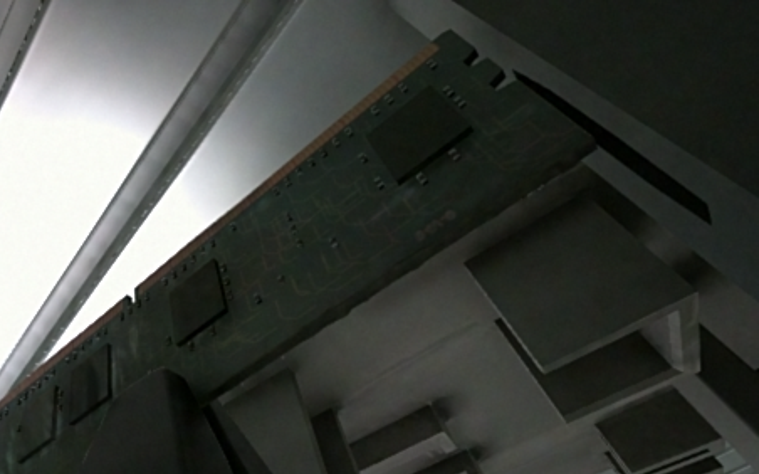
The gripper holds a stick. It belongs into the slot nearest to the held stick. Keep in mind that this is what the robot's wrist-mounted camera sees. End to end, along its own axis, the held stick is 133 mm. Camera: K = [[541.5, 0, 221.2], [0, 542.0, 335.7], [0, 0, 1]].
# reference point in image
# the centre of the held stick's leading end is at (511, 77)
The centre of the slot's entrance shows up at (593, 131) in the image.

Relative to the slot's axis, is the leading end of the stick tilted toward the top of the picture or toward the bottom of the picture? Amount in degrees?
down, 1°
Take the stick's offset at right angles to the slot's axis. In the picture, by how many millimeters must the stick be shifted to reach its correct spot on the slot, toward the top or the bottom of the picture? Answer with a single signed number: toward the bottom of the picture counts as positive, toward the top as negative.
+10 mm
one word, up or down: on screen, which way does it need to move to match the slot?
down
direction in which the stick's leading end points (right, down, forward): [0.75, -0.53, -0.40]
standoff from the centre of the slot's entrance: 3 mm
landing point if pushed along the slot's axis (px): (533, 59)
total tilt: 1°
